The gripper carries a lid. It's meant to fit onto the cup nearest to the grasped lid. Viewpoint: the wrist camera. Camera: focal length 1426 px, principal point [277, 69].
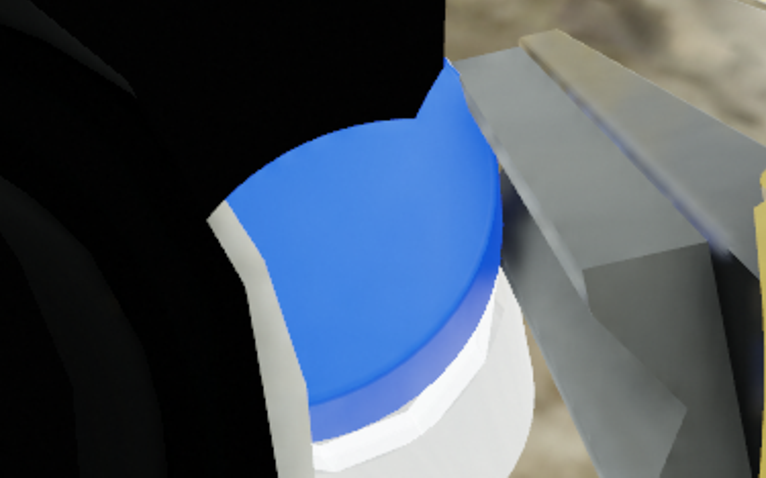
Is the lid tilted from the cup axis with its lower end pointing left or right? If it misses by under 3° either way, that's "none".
left

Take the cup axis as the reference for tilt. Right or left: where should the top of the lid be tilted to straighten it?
left

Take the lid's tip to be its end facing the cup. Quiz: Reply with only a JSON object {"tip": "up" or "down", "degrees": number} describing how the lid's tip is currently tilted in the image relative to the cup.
{"tip": "down", "degrees": 5}

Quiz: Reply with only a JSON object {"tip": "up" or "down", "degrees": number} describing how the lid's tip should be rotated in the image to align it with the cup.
{"tip": "up", "degrees": 5}

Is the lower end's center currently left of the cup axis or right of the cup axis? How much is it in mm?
0.6 mm left

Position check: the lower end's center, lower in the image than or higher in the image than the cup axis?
higher

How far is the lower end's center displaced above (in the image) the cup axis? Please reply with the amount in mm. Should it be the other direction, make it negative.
+1.6
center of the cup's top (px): [309, 274]
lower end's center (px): [280, 228]
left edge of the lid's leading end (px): [67, 239]
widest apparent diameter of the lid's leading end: 441 px
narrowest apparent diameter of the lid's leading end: 395 px
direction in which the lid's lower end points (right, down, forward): [0.16, 0.52, 0.84]

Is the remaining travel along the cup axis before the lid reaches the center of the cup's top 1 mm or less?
no
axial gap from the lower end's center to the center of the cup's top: 10.4 mm
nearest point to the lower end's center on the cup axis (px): [286, 243]
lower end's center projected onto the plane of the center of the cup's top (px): [303, 261]
